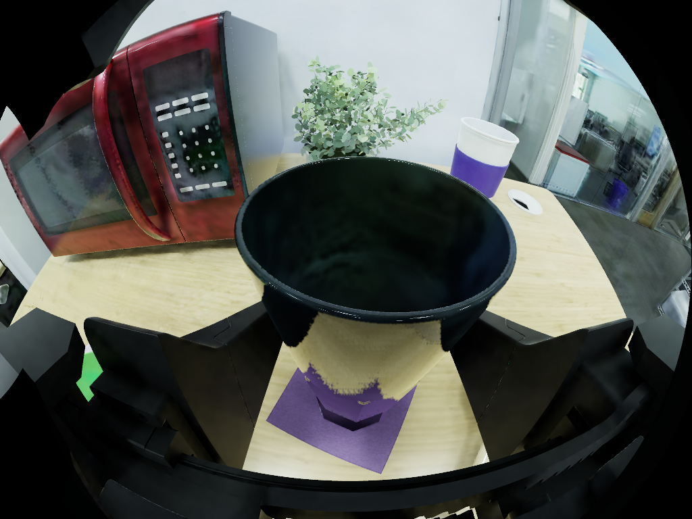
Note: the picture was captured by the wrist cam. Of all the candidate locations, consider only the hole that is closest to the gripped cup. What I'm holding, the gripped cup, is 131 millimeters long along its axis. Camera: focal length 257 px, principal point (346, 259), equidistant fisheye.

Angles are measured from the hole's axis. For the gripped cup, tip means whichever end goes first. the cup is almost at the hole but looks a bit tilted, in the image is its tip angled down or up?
its tip is angled down.
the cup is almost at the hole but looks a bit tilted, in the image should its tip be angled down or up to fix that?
its tip should be angled up.
